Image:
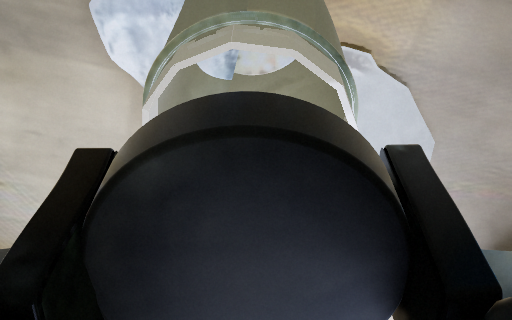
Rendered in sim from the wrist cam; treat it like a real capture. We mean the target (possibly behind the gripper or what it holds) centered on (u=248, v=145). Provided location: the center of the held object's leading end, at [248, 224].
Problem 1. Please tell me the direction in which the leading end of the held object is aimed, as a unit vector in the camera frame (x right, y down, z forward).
[0.00, -0.49, 0.87]
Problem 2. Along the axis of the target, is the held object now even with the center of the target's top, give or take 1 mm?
no
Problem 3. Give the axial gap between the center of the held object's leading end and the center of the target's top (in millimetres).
20.0
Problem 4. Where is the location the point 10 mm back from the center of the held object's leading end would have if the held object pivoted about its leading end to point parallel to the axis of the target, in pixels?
[246, 268]
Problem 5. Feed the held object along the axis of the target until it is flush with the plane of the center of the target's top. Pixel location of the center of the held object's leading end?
[251, 159]
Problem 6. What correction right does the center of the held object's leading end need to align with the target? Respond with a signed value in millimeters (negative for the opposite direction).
-0.7
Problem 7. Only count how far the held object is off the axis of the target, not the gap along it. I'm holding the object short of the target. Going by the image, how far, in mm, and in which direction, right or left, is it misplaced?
0.7 mm, right
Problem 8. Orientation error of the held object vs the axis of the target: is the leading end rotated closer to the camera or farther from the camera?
farther
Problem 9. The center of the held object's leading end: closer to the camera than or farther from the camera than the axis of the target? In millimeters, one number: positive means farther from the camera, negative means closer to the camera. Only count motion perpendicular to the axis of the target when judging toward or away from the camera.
+3.3
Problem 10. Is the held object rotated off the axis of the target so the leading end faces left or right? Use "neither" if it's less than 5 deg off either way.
neither
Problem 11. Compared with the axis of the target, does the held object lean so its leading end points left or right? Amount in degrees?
1 deg left
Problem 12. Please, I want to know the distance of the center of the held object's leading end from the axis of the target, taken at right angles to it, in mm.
3.4
